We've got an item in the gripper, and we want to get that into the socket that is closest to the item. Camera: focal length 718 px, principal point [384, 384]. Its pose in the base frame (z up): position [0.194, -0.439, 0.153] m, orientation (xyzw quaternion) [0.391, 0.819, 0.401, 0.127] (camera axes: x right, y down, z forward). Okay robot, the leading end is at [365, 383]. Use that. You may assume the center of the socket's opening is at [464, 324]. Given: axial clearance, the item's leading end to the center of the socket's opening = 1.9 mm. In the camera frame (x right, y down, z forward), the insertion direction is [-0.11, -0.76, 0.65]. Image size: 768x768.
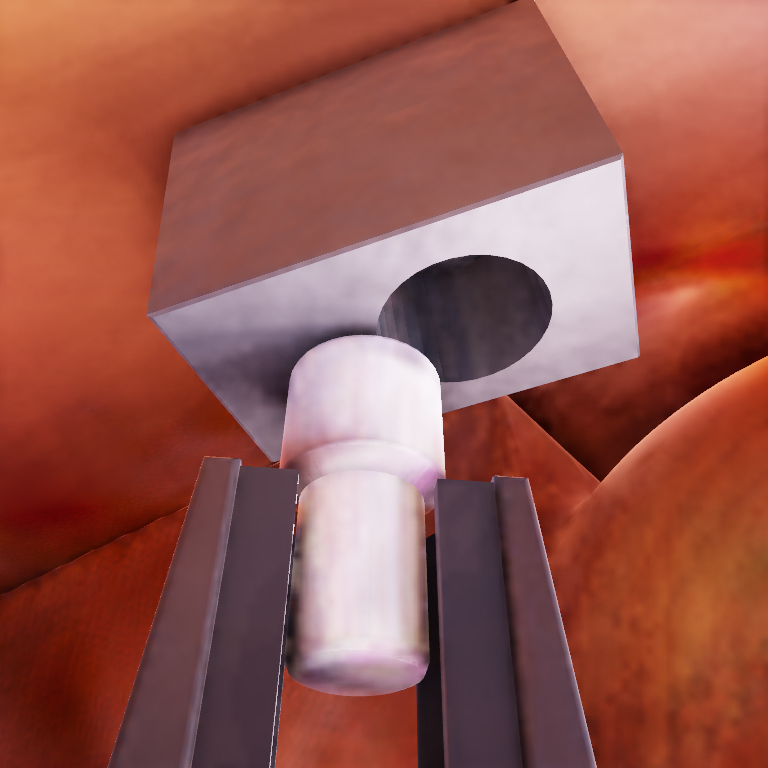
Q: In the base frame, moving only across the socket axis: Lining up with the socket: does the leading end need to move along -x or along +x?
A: -x
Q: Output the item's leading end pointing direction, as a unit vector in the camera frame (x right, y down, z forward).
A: [0.01, -0.77, 0.64]
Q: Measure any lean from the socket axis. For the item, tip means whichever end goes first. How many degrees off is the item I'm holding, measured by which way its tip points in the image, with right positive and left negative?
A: 6°
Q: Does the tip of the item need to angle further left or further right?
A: Further left
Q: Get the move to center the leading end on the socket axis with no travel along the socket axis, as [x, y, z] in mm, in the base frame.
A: [-18.0, 5.1, 0.0]
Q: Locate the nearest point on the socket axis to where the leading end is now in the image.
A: [466, 333]
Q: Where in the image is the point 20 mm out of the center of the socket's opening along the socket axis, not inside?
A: [490, 427]
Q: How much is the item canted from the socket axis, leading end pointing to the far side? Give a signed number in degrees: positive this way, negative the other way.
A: 0
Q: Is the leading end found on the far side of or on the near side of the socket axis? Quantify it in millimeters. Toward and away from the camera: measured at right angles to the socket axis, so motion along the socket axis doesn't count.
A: 7 mm to the far side
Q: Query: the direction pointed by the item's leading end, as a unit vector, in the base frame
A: [-0.09, 0.07, -0.99]
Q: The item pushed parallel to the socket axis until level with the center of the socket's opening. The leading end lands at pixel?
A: [364, 375]
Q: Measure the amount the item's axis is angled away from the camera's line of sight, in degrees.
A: 50
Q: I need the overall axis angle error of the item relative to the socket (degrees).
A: 6
